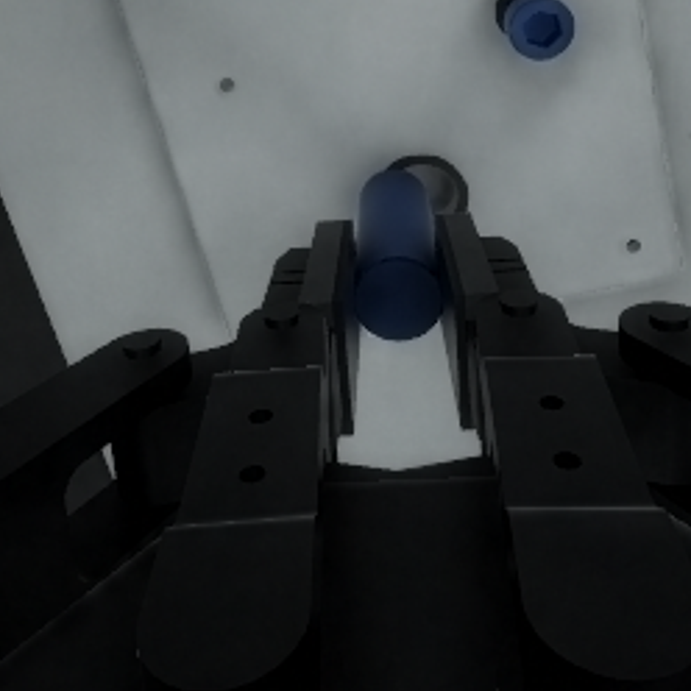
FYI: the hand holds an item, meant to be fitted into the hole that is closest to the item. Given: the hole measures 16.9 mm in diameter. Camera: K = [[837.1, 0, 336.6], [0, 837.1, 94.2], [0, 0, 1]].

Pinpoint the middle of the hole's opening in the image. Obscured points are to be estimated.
(422, 198)

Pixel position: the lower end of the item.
(393, 202)

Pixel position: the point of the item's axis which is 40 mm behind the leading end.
(396, 275)

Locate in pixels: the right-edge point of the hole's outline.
(459, 195)

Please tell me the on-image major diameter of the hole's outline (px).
73 px

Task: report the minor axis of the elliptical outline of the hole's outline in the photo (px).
66 px

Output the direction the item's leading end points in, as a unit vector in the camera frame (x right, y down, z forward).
[0.05, -0.21, 0.98]

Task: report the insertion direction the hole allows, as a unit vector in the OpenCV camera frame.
[0.05, -0.28, 0.96]

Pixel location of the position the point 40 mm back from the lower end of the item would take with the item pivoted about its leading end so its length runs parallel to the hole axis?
(397, 288)

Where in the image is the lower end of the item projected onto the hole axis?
(422, 202)

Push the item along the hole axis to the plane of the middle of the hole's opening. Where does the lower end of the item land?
(393, 197)

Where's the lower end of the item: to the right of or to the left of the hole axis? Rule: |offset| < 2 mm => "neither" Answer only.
Left

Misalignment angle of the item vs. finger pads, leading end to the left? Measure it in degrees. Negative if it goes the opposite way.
0

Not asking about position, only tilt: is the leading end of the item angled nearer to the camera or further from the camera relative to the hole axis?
Further

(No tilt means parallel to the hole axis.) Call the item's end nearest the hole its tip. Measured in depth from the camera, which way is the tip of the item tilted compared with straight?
Away from the camera
